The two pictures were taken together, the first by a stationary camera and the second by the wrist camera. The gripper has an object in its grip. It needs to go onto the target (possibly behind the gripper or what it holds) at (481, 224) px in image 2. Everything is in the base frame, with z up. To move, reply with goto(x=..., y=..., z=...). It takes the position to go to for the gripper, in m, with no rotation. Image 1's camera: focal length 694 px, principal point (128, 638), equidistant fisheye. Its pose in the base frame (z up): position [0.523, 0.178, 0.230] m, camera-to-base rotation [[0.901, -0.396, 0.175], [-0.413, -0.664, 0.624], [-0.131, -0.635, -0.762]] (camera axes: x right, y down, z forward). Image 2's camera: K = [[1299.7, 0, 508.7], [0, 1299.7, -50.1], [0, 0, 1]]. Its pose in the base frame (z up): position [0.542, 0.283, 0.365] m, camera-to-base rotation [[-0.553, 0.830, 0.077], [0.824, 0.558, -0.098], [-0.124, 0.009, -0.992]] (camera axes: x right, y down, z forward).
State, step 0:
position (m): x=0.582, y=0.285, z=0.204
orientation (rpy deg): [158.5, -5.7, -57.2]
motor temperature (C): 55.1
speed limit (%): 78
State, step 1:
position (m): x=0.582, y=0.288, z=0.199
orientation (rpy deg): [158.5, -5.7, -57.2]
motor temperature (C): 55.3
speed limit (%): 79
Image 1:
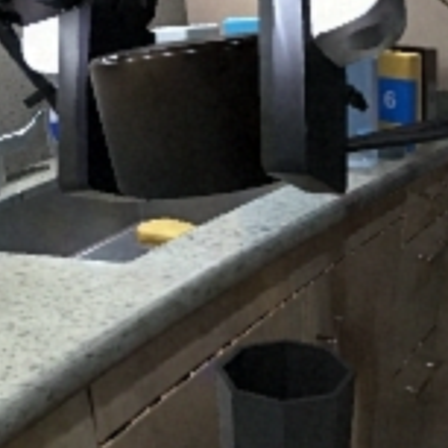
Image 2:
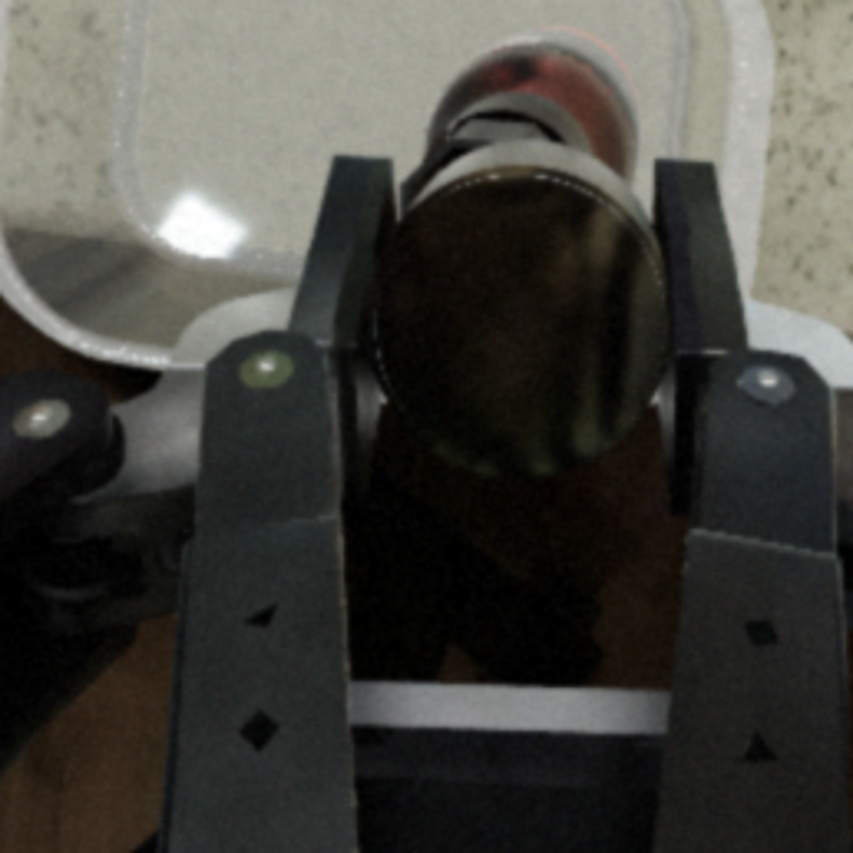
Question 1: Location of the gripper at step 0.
x=0.582, y=0.285, z=0.204

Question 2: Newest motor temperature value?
55.3 C
